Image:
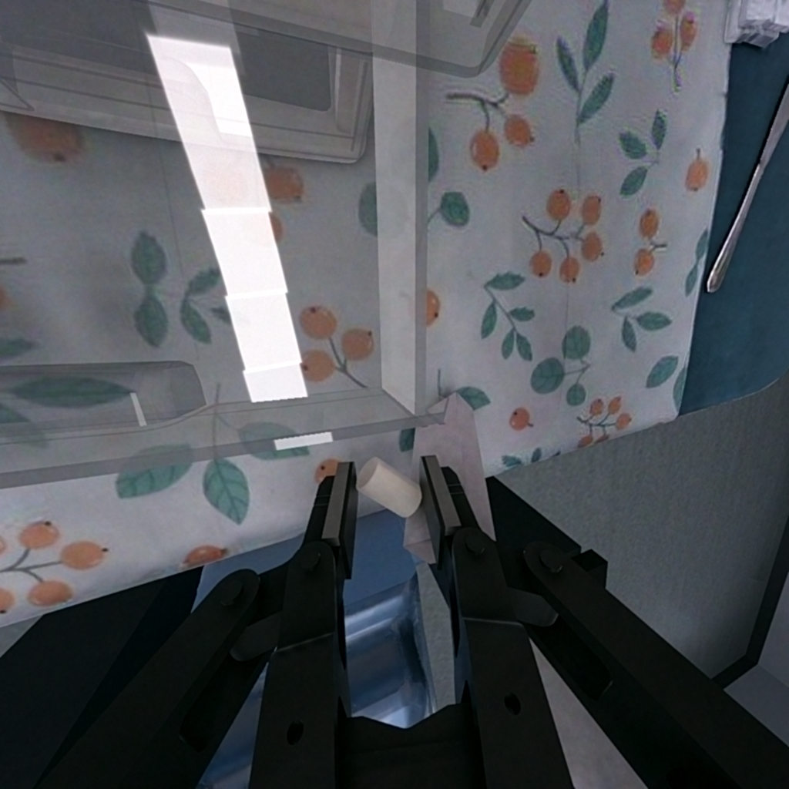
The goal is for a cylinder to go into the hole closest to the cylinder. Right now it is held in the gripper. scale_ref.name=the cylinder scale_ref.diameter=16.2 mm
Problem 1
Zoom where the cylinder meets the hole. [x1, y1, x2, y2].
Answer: [370, 450, 480, 560]
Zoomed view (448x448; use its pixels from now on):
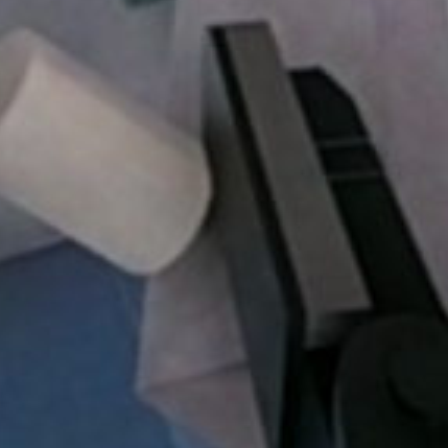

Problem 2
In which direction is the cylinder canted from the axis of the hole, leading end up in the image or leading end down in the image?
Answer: up

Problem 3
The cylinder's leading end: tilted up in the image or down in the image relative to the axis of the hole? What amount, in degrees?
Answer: up, 3°
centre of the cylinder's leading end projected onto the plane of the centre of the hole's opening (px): [218, 244]
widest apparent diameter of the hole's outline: 151 px
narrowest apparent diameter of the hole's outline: 99 px

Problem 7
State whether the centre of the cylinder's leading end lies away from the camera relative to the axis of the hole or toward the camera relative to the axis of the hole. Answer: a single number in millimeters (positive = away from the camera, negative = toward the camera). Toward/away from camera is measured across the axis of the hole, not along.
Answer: 0
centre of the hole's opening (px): [243, 202]
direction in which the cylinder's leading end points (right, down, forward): [0.75, 0.59, 0.30]

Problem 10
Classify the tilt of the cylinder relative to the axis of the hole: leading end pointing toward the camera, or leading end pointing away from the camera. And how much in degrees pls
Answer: toward, 3°

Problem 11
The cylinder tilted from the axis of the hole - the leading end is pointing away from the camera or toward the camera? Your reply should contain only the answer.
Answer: toward

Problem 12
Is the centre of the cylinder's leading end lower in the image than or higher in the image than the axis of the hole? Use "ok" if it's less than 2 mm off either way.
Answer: lower
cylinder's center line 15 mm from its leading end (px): [69, 144]
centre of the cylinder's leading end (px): [166, 206]
